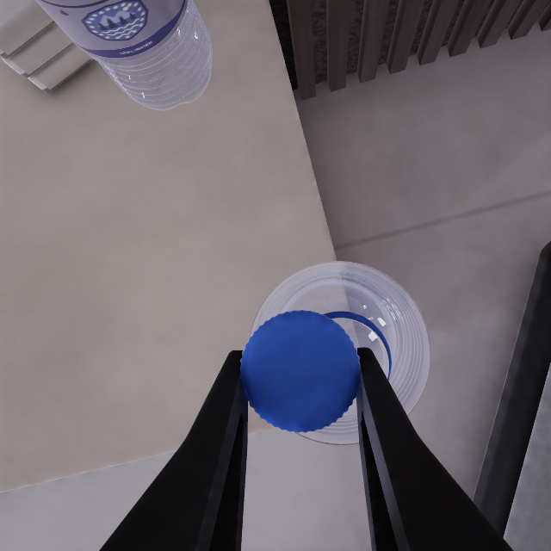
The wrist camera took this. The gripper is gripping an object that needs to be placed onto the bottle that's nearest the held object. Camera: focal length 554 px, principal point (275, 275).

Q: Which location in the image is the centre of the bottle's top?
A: (342, 365)
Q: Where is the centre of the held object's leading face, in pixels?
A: (300, 368)
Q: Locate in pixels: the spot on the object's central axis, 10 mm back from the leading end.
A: (300, 370)
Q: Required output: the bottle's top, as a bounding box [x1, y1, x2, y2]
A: [296, 319, 388, 411]
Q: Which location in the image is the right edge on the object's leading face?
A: (359, 368)
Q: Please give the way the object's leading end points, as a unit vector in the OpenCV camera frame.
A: [0.06, 0.12, 0.99]
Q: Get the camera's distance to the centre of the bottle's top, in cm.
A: 15.6 cm
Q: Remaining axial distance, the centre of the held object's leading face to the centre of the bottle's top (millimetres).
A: Can't tell exactly from nearly end-on: about 2 to 19 mm. A side view would settle it.
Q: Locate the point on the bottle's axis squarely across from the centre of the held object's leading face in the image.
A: (343, 369)
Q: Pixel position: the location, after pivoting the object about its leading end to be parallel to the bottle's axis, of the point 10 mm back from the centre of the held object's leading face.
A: (298, 372)
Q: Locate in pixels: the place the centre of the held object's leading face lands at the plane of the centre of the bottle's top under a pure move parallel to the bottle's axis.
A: (302, 364)
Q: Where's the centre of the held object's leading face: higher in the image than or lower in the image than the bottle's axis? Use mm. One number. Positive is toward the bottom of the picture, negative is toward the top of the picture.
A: 0
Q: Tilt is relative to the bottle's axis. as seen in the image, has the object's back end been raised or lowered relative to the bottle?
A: it's been raised.
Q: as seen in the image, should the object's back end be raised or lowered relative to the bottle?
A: it should be lowered.
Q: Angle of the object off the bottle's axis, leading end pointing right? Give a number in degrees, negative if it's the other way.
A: -1.7
